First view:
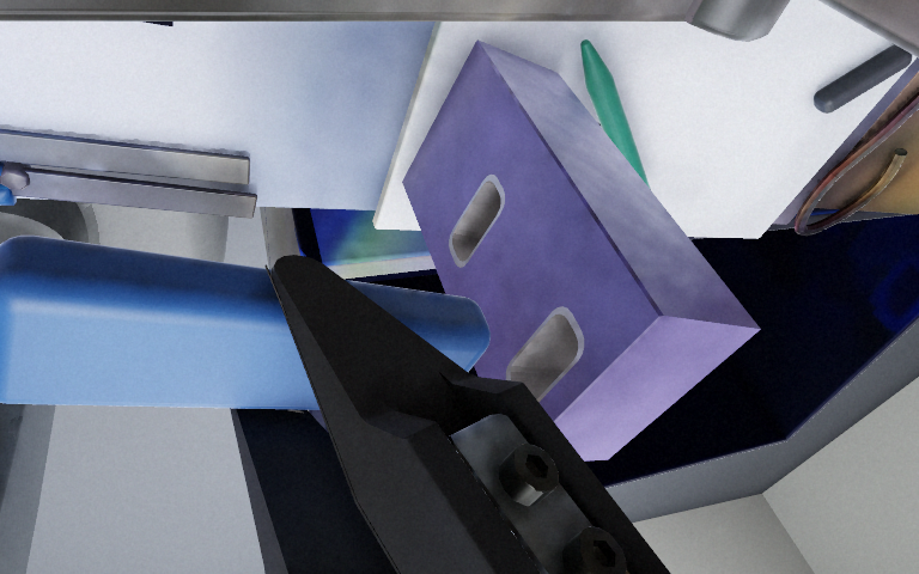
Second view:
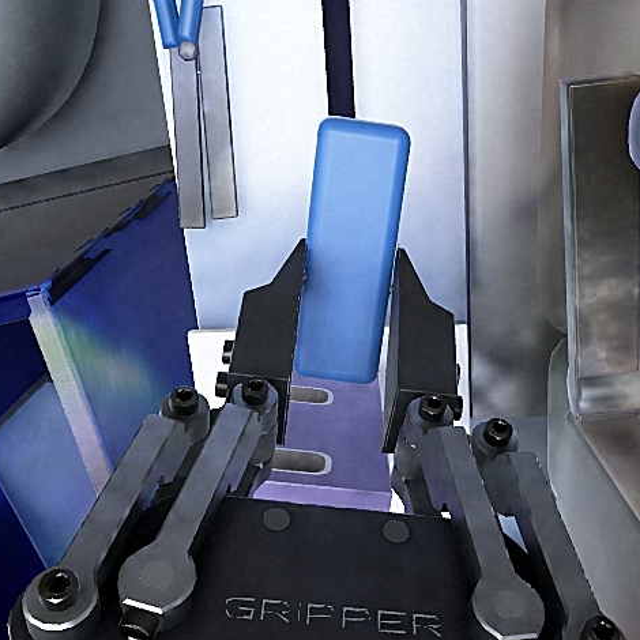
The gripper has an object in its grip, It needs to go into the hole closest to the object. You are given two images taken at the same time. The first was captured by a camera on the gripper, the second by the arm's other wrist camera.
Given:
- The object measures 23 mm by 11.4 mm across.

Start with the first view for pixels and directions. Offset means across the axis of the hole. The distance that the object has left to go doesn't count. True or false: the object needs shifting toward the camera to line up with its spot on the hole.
False
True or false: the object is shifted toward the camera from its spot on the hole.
True
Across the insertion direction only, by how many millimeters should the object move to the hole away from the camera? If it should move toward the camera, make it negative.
+14.7 mm
